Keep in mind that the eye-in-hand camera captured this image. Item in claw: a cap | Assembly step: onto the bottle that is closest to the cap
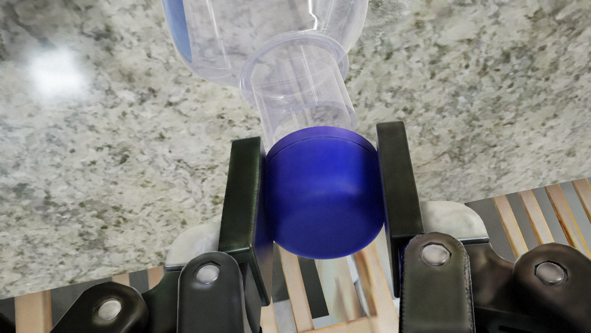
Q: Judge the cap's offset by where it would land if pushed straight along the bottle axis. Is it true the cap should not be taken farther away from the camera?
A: Yes
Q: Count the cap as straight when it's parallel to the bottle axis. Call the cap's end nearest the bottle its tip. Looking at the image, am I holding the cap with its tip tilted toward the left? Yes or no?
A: No
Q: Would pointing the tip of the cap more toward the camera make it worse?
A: No
